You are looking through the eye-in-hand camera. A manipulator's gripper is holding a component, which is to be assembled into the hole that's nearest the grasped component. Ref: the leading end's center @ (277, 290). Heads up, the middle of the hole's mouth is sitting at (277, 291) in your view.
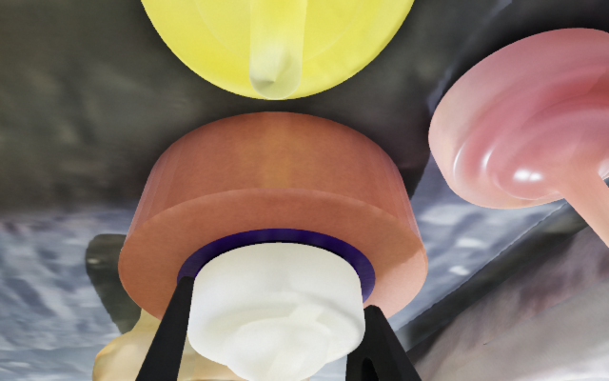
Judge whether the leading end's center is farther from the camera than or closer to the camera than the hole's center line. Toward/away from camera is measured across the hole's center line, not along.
closer

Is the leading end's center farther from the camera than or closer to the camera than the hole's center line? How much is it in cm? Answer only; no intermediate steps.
closer, 0.3 cm

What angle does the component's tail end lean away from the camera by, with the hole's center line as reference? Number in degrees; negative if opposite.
0
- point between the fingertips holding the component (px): (282, 298)
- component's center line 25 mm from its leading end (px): (276, 372)
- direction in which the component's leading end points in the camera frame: [-0.04, -0.73, 0.68]
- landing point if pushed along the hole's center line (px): (277, 287)
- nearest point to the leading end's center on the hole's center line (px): (277, 293)
